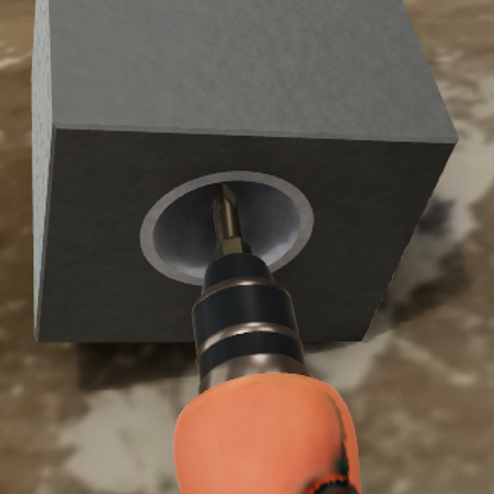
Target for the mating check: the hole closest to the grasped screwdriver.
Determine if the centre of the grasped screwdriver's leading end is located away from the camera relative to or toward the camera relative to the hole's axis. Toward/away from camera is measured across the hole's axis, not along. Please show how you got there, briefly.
Leading end at (221, 184), hole at (227, 232)
Gap along the axis ≈ 2.1 mm
Pushed straight in, it lands at (219, 171)
Its miss has a component of 60.8 px toward the camera
Scale that way ≈ 5.28 px/mm
Offset = 60.8 / 5.28 = 11.5 mm
Answer: toward
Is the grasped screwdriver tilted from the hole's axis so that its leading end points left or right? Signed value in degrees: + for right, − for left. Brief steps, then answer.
Leading end at (221, 184)
30 mm back along its center line: (257, 404)
If it were straight, that would be at (260, 400)
The difference has a component of 3.5 px left
At about 9.92 px/mm, that's 3.5 / 9.92 = 0.4 mm
Its back end leans asin(0.4 / 30) = 1° that way, so its leading end points right
Answer: +1
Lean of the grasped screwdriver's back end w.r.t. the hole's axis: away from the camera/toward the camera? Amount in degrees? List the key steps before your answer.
Leading end at (221, 184)
30 mm back along its center line: (257, 404)
If it were straight, that would be at (260, 400)
The difference has a component of 3.6 px away from the camera
At about 5.12 px/mm, that's 3.6 / 5.12 = 0.7 mm
Its back end leans asin(0.7 / 30) = 1° that way, so its leading end points toward the camera
Answer: away, 1 degree
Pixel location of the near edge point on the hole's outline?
(218, 182)
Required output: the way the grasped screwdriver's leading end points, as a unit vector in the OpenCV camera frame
[-0.11, -0.75, 0.65]
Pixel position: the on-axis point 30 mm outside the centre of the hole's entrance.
(263, 437)
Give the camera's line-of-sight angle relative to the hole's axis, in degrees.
50 degrees
